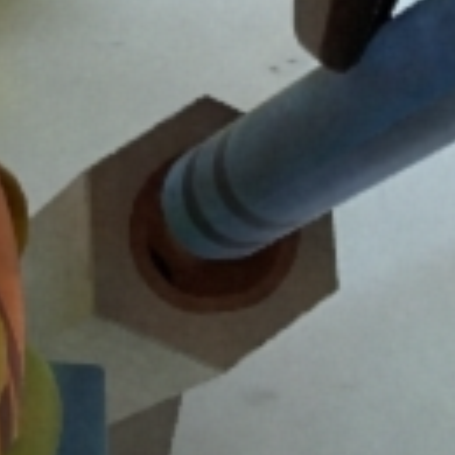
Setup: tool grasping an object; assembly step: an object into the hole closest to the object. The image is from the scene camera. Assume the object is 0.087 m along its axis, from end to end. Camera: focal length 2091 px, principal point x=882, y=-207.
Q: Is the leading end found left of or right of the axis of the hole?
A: Left
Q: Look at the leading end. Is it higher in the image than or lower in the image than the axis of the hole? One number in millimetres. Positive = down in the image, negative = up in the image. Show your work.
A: Leading end at x=219, y=202, hole at x=216, y=229
Gap along the axis ≈ 3.3 mm
Pushed straight in, it lands at x=207, y=210
Its miss has a component of 17.7 px up in the image
Scale that way ≈ 13.61 px/mm
Offset = 17.7 / 13.61 = 1.3 mm
=> -1.3
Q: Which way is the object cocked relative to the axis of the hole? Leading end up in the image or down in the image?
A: Down
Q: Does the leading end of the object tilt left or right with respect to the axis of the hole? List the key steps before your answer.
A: Leading end at x=219, y=202
30 mm back along its center line: x=409, y=88
If it were straight, that would be at x=350, y=113
The difference has a component of 58.0 px right
At about 15.73 px/mm, that's 58.0 / 15.73 = 3.7 mm
Its back end leans asin(3.7 / 30) = 7° that way, so its leading end points left
=> Left
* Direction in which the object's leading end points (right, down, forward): [-0.62, 0.37, 0.69]
